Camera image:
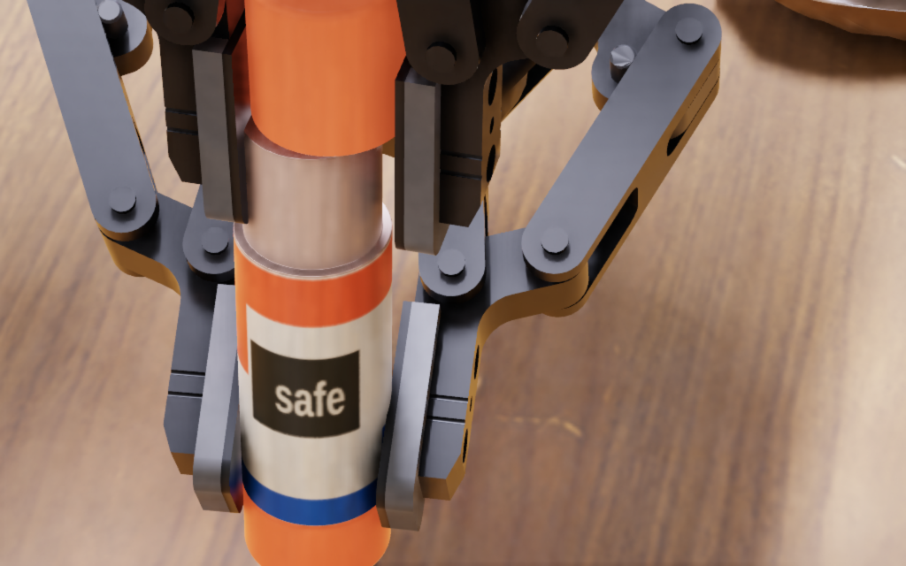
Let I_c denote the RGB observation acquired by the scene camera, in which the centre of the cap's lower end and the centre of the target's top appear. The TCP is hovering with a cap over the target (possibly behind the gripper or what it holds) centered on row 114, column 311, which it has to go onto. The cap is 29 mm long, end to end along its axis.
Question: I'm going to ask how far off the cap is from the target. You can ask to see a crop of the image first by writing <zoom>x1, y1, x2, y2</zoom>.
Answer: <zoom>210, 0, 530, 320</zoom>
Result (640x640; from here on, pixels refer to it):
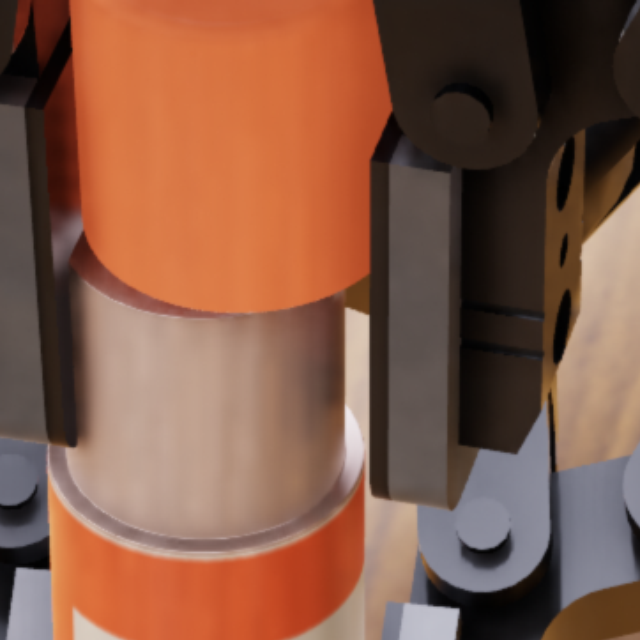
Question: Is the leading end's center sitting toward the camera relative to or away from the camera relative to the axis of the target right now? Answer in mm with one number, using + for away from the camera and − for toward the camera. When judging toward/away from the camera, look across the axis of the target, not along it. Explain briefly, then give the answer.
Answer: Leading end at [245, 209], target at [202, 228]
Gap along the axis ≈ 2.8 mm
Pushed straight on, it lands at [245, 236]
Its miss has a component of 8.2 px toward the camera
Scale that way ≈ 7.35 px/mm
Offset = 8.2 / 7.35 = 1.1 mm
Final answer: -1.1
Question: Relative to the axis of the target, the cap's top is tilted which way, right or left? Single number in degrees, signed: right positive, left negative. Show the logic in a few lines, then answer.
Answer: Leading end at [245, 209]
20 mm back along its center line: [236, 16]
If it were straight, that would be at [243, 13]
The difference has a component of 7.0 px left
At about 12.37 px/mm, that's 7.0 / 12.37 = 0.6 mm
Its top leans asin(0.6 / 20) = 2° that way, so its leading end points right
Final answer: -2
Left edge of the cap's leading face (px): [82, 215]
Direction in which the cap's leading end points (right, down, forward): [0.01, 0.75, 0.67]
